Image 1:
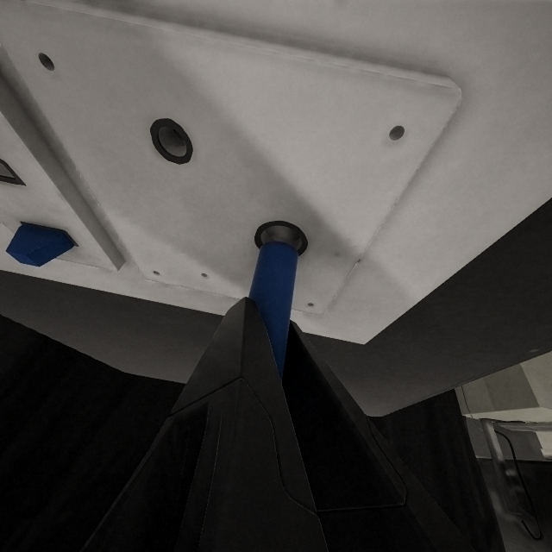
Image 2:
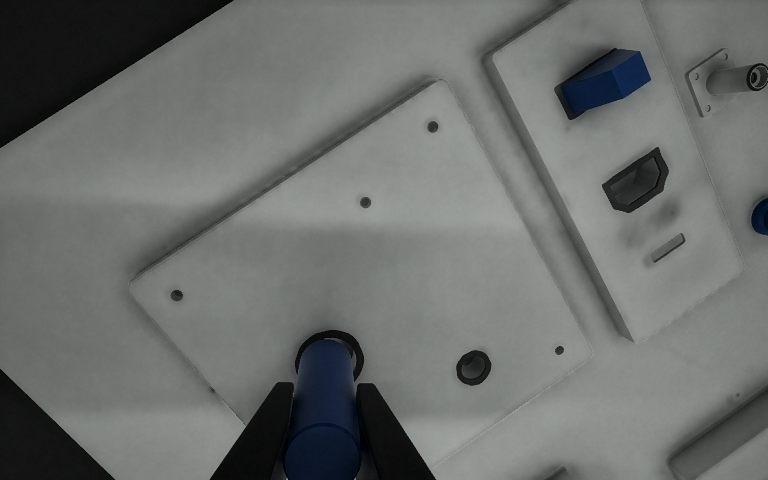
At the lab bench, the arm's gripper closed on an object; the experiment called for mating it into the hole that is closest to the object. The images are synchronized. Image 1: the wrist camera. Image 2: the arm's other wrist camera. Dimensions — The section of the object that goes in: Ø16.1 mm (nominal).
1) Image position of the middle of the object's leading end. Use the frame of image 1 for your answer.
(279, 252)

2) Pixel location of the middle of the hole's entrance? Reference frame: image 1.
(280, 241)

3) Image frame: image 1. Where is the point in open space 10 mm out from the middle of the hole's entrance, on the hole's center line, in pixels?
(276, 259)

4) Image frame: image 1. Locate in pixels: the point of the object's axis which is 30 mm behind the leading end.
(266, 322)

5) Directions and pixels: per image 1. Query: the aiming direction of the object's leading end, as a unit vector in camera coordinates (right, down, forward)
[0.16, -0.85, 0.50]

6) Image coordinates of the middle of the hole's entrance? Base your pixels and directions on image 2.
(329, 362)

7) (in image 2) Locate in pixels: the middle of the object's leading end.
(326, 363)

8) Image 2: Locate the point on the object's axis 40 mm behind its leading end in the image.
(323, 435)

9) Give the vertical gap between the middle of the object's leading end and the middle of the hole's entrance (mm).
4.0 mm

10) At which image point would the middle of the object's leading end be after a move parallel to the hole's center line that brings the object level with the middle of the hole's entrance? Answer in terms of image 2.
(325, 357)

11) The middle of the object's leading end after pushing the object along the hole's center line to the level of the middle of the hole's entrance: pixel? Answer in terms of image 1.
(280, 245)

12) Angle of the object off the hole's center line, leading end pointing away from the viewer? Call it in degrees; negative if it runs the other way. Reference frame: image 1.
-5.8

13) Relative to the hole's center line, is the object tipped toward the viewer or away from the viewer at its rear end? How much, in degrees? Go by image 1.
away, 5.8 degrees

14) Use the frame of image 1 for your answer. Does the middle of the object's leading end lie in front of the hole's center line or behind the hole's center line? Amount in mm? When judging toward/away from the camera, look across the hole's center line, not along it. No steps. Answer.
behind, 2.3 mm

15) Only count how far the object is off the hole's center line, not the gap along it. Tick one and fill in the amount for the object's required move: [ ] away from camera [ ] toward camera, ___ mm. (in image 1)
Toward camera, 2.3 mm

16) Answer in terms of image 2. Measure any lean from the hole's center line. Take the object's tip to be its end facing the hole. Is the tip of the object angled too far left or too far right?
Too far right

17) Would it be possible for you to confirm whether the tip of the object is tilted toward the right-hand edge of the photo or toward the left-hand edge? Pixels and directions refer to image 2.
It is tilted toward the right-hand edge.
